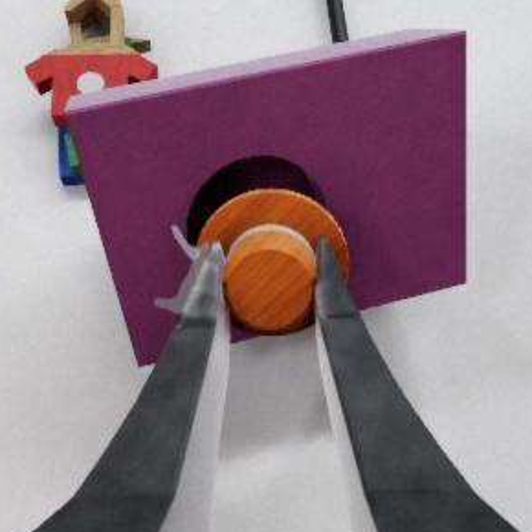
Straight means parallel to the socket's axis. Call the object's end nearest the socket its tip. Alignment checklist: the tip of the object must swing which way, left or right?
left
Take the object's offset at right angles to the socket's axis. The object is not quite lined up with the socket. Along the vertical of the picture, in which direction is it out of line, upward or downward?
Downward
